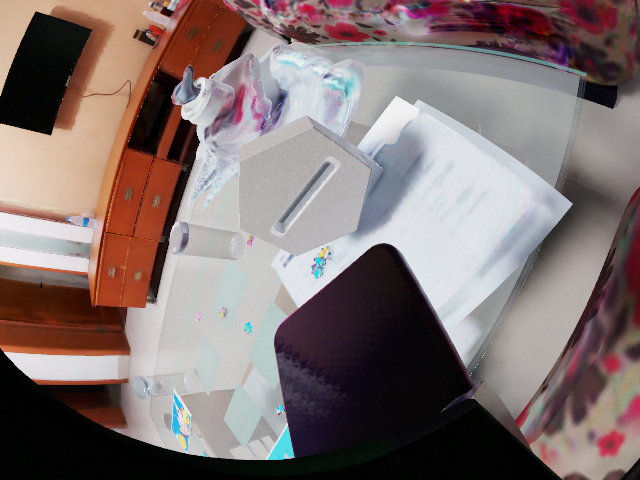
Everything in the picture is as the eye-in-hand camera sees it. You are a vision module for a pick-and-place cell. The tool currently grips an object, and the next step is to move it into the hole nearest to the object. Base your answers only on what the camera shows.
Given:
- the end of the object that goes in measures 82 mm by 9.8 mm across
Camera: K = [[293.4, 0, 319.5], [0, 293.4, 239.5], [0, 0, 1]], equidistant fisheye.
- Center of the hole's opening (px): (303, 199)
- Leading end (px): (327, 289)
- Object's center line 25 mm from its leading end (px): (340, 332)
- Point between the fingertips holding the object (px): (363, 439)
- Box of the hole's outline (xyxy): [272, 159, 338, 234]
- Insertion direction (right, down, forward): [-0.18, -0.60, 0.78]
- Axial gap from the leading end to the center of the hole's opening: 141.1 mm
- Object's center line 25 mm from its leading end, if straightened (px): (338, 330)
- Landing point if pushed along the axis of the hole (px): (295, 170)
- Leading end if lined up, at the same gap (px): (336, 323)
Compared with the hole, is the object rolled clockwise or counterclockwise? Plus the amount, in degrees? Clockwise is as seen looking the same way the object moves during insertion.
5.3° clockwise
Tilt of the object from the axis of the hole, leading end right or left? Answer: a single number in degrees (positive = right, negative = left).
-1.7
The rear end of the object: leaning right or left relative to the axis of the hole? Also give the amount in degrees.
1.7° right
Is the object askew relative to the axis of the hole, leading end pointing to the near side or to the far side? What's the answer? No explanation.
Near side
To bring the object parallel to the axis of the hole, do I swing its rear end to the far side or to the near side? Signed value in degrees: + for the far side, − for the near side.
-3.9
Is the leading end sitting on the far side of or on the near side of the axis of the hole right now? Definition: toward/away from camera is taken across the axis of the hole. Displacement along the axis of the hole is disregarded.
Near side
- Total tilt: 4.3°
